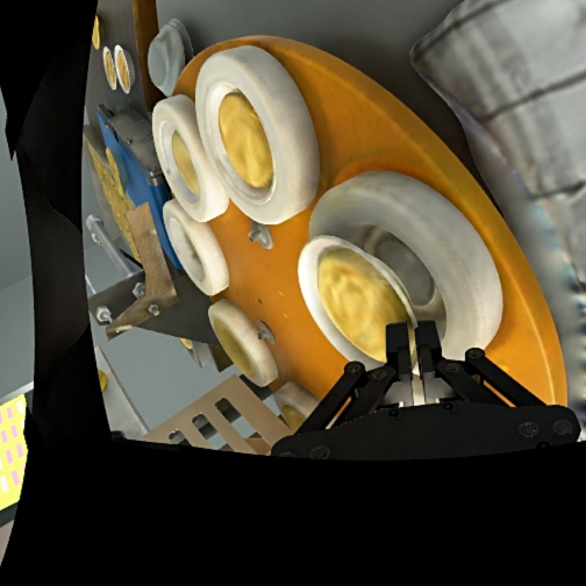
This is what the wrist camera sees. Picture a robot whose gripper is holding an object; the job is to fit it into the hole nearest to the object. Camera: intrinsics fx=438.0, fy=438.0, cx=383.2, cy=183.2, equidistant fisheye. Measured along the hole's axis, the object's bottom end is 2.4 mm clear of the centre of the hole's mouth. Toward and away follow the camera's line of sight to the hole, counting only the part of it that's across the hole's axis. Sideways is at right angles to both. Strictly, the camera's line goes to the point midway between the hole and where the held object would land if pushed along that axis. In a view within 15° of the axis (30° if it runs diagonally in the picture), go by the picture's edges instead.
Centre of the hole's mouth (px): (383, 291)
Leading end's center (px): (374, 296)
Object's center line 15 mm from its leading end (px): (352, 313)
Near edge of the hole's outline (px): (422, 262)
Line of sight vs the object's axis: 56 degrees
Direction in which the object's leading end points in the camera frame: [0.65, -0.34, 0.68]
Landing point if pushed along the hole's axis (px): (378, 294)
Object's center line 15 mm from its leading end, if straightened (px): (351, 313)
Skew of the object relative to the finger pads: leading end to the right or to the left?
Right
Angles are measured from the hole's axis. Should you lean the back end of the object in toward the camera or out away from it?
away
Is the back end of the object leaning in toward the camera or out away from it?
toward
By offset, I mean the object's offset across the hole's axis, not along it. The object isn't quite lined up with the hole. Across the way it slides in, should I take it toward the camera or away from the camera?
toward
